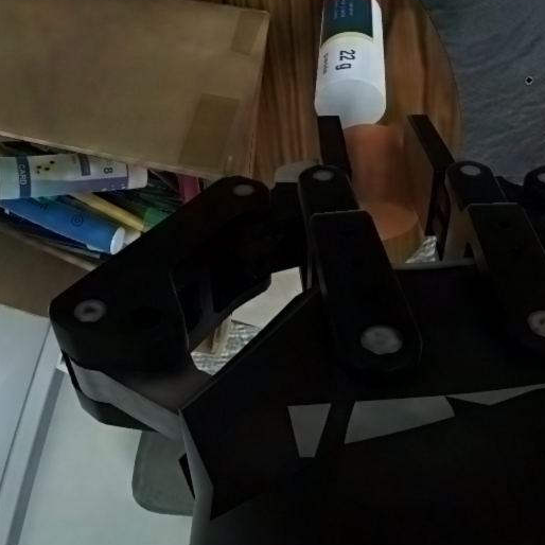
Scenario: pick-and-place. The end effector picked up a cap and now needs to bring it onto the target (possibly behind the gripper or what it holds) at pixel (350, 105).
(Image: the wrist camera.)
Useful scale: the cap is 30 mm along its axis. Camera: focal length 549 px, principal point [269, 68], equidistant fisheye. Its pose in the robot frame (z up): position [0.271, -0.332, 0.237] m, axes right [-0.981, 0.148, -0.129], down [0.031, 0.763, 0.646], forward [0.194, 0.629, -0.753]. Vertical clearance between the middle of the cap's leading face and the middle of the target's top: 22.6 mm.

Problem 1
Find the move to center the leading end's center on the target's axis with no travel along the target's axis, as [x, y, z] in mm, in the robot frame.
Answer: [5.3, 0.8, 0.0]

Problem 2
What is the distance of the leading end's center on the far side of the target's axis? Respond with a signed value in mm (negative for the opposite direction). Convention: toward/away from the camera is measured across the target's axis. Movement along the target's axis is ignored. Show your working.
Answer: Leading end at [363, 149], target at [350, 105]
Gap along the axis ≈ 22.6 mm
Pushed straight on, it lands at [364, 104]
Its miss has a component of 2.0 px closer to the camera
Scale that way ≈ 1.94 px/mm
Offset = 2.0 / 1.94 = 1.0 mm
So: -1.0

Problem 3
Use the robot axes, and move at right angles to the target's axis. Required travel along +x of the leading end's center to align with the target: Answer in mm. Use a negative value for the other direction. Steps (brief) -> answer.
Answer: Move right ≈ -5.3 mm, along [-1.00, 0.05, 0.00]
Move farther from the camera ≈ 1.1 mm, along [0.05, 1.00, 0.00]
x: -5.3 × -1.0 + 1.1 × 0.05 = 5.4 mm
So: 5.4

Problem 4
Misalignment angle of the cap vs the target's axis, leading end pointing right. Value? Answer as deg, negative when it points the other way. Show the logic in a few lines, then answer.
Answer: Leading end at [363, 149]
20 mm back along its center line: [369, 198]
If it were straight, that would be at [363, 196]
The difference has a component of 7.0 px right
At about 3.13 px/mm, that's 7.0 / 3.13 = 2.2 mm
Its rear end leans asin(2.2 / 20) = 6° that way, so its leading end points left
So: -6

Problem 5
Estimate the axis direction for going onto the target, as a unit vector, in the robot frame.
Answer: [0.00, 0.00, -1.00]
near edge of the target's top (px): [350, 78]
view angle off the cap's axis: 52 degrees
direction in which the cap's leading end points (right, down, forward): [0.01, -0.68, 0.73]
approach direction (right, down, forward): [0.13, -0.65, 0.75]
